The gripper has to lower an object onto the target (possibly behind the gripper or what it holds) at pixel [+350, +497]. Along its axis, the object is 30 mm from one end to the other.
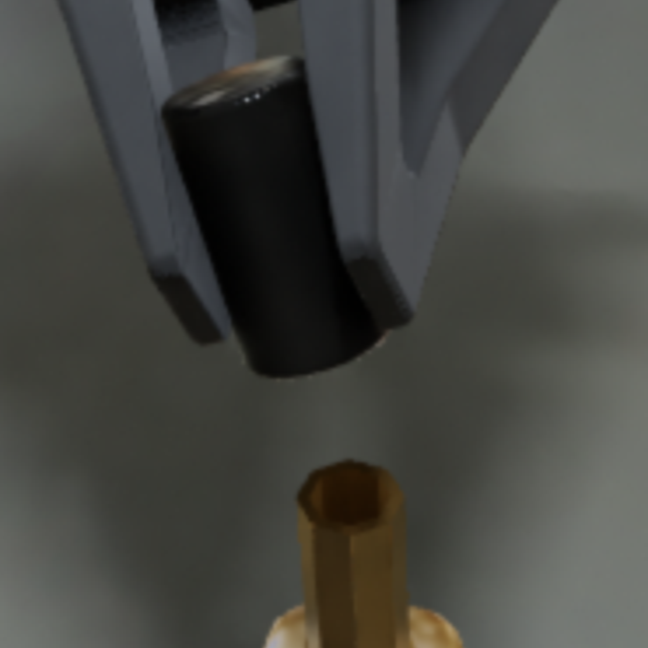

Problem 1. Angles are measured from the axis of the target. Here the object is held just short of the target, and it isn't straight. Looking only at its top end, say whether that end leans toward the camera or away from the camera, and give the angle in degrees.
Away from the camera, 20°

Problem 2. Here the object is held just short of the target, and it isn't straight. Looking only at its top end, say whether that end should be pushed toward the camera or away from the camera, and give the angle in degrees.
Toward the camera, 20°

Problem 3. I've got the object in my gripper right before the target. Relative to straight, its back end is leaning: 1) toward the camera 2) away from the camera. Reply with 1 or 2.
2

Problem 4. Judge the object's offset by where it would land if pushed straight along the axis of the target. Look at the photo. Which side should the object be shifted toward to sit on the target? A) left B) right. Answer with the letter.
B

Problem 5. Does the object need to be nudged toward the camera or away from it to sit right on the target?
Away from it

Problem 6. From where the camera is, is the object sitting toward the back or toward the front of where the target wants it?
front

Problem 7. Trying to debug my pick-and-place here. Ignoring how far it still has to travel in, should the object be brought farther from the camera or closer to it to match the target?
Farther

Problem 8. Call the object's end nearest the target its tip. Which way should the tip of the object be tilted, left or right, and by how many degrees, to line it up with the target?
Left, 14 degrees
